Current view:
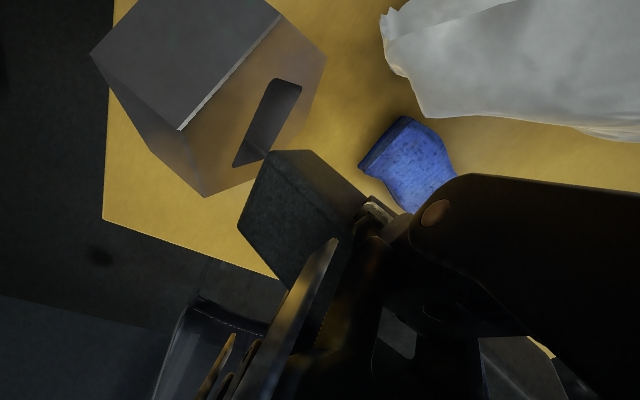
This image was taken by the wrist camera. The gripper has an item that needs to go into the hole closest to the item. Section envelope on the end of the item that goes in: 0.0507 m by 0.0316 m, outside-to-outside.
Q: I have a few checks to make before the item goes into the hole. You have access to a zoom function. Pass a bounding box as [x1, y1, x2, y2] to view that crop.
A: [120, 30, 480, 390]
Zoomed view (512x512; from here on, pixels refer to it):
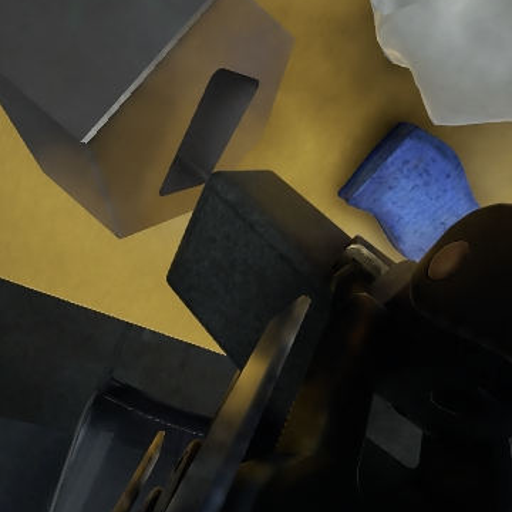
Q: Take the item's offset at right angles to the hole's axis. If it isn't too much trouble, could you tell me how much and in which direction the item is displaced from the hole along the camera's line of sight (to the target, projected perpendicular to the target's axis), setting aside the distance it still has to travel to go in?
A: 3 mm toward the camera
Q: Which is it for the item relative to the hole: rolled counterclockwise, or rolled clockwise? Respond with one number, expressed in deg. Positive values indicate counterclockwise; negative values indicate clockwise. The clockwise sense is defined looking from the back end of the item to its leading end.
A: 2
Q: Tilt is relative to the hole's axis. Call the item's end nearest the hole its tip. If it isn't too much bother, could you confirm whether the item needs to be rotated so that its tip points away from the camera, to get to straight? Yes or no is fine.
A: No
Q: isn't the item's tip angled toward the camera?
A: no
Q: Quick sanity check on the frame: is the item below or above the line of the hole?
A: Below
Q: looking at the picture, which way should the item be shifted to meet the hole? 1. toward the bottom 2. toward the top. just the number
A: 2
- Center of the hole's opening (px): (209, 138)
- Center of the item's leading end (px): (214, 222)
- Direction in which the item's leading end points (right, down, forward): [-0.69, -0.66, 0.29]
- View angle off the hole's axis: 64°
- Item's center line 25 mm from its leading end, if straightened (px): (266, 266)
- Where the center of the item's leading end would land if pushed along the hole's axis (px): (168, 182)
